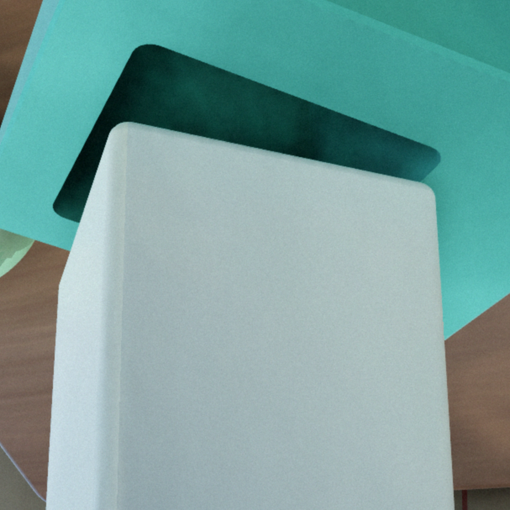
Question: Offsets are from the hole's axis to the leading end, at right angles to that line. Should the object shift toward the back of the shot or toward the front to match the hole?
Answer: Toward the front

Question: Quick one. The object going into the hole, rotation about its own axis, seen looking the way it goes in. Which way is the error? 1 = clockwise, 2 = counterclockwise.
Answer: 2

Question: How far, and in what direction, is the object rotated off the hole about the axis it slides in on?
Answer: 7 degrees counterclockwise

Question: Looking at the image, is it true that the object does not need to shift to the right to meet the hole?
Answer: Yes

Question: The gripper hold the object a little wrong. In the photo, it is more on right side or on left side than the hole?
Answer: Right side

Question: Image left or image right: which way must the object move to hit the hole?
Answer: Image left

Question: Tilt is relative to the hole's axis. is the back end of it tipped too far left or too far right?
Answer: right

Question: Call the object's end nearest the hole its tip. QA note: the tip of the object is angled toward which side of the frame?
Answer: Left

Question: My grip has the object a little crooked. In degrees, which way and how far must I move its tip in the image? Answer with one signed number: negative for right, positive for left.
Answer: -5°
